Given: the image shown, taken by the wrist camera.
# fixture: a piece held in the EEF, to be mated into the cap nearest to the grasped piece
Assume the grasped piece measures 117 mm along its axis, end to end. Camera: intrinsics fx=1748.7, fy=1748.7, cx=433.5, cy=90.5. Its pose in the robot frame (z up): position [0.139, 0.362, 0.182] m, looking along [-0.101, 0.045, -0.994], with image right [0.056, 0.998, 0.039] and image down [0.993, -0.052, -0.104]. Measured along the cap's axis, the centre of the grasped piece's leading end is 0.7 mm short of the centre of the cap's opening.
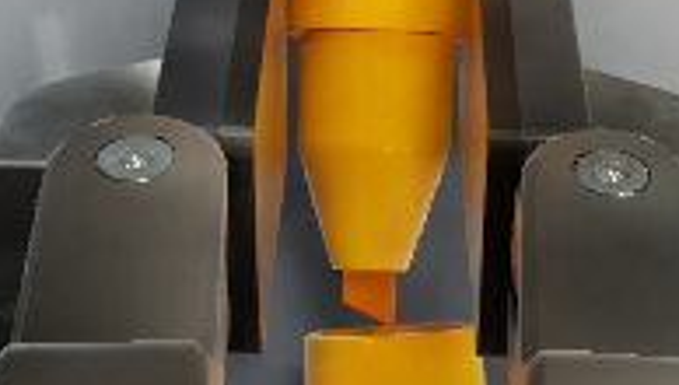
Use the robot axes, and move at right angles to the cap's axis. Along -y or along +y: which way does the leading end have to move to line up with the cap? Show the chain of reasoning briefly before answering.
Move right ≈ 1.6 mm, along [0.00, 1.00, 0.01]
Move farther from the camera ≈ 2.8 mm, along [-0.03, 0.01, -1.00]
y: 1.6 × 1.0 + 2.8 × 0.01 = 1.6 mm
So: +y
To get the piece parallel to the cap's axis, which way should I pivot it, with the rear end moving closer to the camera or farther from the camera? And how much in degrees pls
farther, 2°
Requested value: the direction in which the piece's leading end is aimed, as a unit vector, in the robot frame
[0.99, -0.09, -0.06]
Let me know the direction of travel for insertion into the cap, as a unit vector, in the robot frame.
[1.00, 0.00, -0.03]
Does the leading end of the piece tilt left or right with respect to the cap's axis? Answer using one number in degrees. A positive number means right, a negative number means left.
-5
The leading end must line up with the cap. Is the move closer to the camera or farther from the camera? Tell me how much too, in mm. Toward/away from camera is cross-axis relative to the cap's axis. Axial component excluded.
Unclear from this view: probably between 14.0 mm closer and 8.0 mm farther. A closer look or another angle would help.
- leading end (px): [373, 325]
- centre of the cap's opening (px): [392, 330]
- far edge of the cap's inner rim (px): [391, 325]
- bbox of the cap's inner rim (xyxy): [318, 324, 465, 336]
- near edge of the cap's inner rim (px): [392, 334]
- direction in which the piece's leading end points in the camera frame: [-0.03, 1.00, -0.05]
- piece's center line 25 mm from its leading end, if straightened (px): [359, 50]
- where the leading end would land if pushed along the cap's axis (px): [374, 333]
